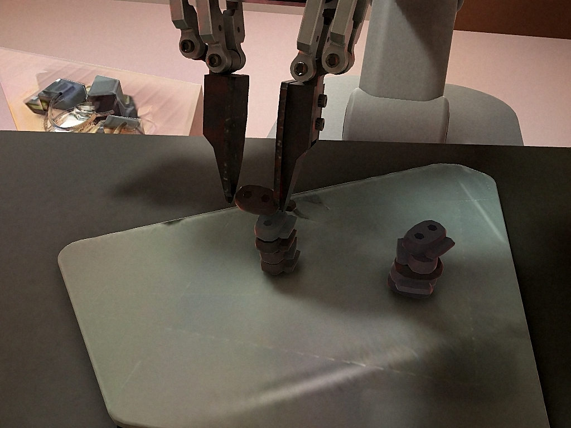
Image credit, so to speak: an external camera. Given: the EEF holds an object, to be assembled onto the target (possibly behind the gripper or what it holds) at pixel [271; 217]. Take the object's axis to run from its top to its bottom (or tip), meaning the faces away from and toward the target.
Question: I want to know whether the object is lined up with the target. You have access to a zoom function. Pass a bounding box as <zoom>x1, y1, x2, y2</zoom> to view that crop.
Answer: <zoom>210, 170, 310, 270</zoom>
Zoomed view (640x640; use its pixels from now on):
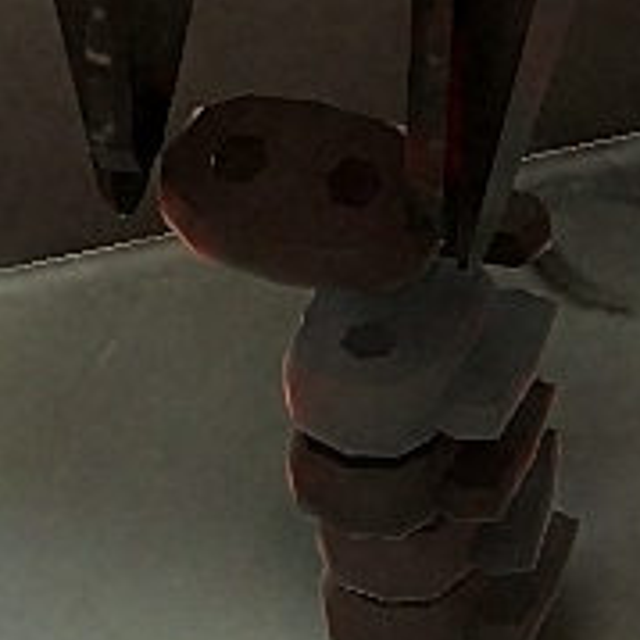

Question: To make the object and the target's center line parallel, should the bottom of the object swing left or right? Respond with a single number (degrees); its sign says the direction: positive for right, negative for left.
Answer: -8

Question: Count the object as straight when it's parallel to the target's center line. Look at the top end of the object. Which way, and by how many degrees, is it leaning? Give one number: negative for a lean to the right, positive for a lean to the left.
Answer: +8°

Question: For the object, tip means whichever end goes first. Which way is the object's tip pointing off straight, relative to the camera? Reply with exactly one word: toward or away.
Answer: away

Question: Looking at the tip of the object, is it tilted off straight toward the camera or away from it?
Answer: Away

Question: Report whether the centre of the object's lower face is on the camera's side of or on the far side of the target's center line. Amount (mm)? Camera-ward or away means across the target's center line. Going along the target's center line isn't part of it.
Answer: 3.6 mm to the far side

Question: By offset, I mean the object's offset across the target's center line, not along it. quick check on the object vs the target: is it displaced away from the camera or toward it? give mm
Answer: away from the camera, 3.6 mm

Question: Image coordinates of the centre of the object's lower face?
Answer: (313, 216)

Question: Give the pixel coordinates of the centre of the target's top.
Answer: (390, 303)

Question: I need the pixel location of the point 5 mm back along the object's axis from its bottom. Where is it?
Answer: (302, 185)

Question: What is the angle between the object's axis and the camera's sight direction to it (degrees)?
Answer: 30

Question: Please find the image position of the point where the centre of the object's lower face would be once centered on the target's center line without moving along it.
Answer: (388, 243)

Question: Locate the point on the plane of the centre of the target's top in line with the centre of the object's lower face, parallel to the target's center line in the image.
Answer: (317, 277)

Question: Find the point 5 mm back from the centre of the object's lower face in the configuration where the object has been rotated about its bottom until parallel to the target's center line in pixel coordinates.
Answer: (310, 164)

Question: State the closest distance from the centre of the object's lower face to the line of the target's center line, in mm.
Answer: 6.6
